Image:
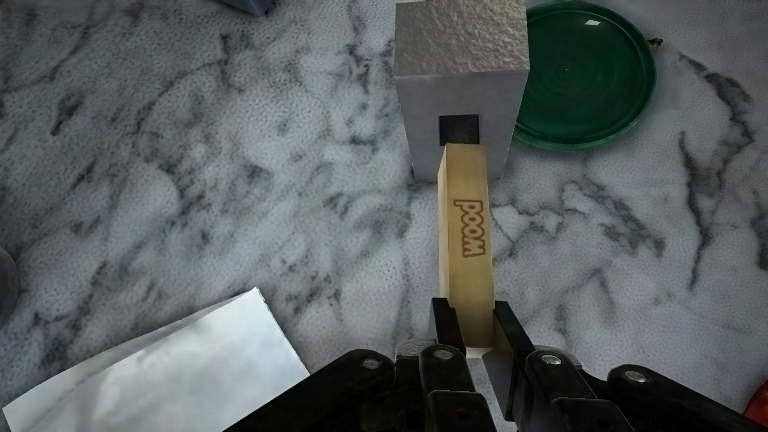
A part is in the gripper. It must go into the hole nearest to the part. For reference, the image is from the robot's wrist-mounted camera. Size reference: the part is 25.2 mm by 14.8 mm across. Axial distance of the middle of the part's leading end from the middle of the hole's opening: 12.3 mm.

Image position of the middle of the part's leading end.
(459, 160)
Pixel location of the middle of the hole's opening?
(459, 131)
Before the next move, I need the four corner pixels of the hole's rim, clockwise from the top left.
(437, 115), (483, 113), (479, 145), (439, 146)
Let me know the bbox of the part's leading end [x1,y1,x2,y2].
[437, 142, 485, 175]
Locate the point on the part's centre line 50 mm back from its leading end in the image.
(464, 282)
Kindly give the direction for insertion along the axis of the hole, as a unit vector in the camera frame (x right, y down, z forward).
[0.03, -0.96, 0.28]
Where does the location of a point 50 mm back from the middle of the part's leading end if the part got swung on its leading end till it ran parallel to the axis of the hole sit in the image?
(462, 285)
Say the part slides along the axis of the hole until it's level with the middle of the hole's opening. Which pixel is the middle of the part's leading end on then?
(459, 132)
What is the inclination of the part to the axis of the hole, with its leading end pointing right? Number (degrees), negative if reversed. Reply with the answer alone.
-1
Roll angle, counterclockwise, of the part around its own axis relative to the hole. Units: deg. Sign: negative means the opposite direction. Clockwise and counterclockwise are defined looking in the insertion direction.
-9
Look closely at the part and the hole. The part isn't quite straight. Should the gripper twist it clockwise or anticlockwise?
anticlockwise
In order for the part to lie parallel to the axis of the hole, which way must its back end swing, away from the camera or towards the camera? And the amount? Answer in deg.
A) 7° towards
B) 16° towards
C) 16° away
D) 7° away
D
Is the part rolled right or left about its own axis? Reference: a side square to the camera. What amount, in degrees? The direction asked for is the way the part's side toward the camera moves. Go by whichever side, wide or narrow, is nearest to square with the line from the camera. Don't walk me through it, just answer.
Right, 11°
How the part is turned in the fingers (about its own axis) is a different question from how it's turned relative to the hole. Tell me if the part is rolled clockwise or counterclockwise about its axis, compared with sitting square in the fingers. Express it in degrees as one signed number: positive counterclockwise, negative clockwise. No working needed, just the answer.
0
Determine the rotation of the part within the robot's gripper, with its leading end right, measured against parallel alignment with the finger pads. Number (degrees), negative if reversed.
-1
